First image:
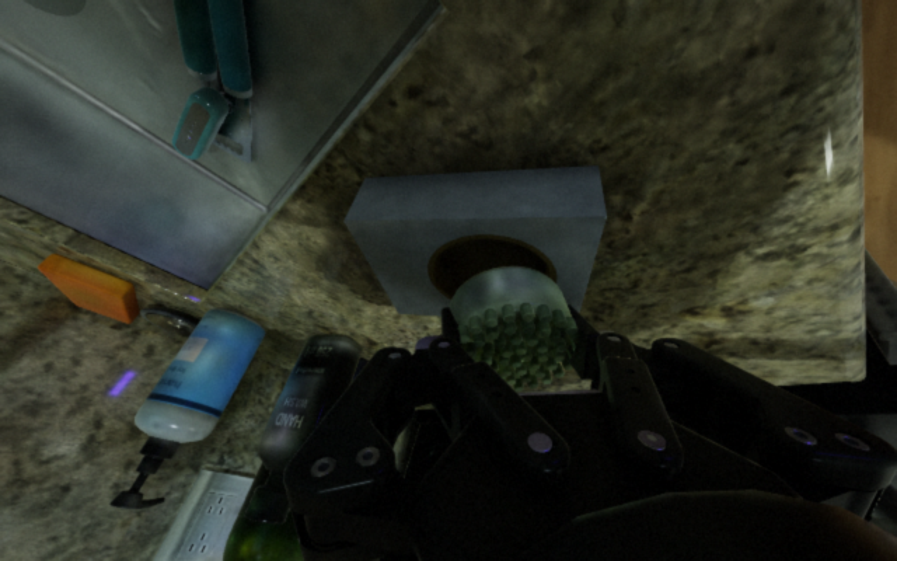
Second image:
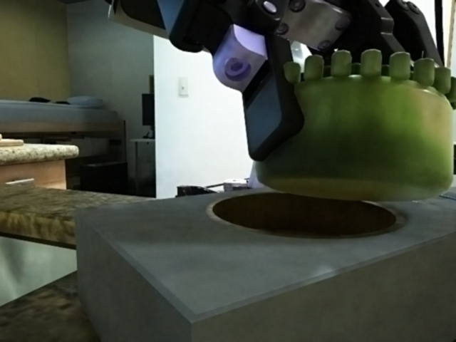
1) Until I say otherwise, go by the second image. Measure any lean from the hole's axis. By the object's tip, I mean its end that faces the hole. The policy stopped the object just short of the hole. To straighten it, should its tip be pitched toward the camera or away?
Its tip should be pitched away from the camera.
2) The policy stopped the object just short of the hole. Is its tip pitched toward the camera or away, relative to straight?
Its tip is pitched toward the camera.
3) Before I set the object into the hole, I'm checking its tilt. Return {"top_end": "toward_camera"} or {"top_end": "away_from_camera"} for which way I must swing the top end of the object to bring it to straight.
{"top_end": "toward_camera"}
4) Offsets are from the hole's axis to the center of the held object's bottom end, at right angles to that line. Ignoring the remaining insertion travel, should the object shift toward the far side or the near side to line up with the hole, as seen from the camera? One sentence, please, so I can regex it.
It should shift toward the far side.
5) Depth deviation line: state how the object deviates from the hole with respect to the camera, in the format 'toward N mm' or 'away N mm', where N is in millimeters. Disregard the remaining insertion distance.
toward 3.5 mm
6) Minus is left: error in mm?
14.7 mm
